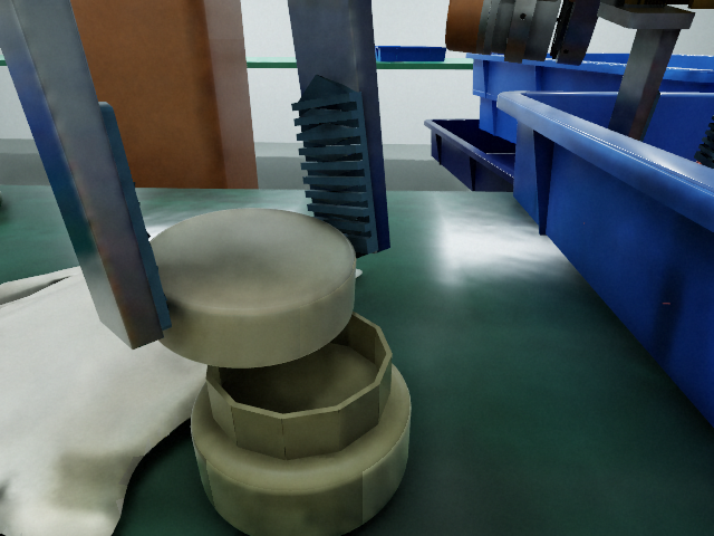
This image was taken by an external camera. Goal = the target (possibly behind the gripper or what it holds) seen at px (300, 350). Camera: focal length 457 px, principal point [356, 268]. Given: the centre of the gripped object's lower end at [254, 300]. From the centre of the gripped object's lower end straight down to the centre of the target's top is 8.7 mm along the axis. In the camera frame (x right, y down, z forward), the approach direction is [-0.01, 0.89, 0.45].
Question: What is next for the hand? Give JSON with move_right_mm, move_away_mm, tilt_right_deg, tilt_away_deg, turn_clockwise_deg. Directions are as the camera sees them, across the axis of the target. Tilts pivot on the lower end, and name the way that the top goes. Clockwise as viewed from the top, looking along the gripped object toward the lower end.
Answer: {"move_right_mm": 10.4, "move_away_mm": -12.2, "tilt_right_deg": -3, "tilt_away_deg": 5, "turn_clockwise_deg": 0}
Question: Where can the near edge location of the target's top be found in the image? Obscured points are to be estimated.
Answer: [310, 416]
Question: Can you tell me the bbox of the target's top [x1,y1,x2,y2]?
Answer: [205, 303, 390, 416]
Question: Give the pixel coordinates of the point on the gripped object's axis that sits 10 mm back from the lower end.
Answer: [252, 267]
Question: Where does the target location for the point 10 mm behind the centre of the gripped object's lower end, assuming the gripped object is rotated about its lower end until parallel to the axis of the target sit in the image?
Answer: [250, 266]
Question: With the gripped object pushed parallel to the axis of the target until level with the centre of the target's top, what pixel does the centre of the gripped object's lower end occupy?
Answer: [257, 328]
